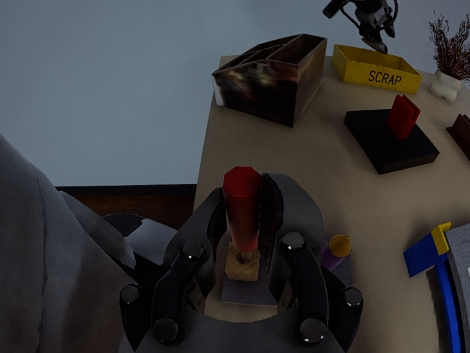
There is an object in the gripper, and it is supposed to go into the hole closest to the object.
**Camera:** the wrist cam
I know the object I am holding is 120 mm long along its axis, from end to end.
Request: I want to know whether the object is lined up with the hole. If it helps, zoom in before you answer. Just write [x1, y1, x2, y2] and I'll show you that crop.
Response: [190, 200, 290, 300]
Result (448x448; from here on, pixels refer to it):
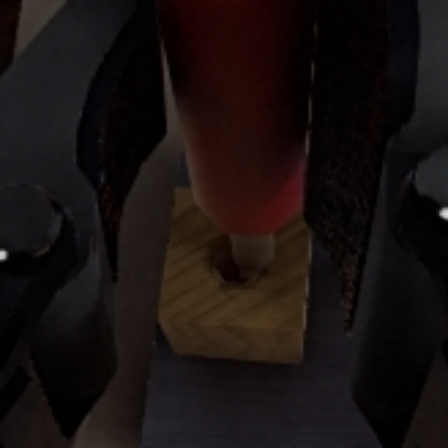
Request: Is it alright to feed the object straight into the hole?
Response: No. Shift the object 3.5 mm to the left. Then slide it straight in.
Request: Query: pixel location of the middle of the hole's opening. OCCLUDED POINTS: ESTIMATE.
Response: [237, 257]
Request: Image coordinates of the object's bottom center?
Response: [253, 253]
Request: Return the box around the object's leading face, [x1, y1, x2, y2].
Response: [233, 234, 273, 272]
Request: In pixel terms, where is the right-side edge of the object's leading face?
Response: [273, 250]
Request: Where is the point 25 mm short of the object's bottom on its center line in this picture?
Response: [251, 215]
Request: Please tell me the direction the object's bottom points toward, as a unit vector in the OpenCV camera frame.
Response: [0.06, 0.60, 0.80]
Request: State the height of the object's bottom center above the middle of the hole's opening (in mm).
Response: 1.3 mm
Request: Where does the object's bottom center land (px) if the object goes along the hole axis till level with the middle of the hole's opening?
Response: [253, 255]
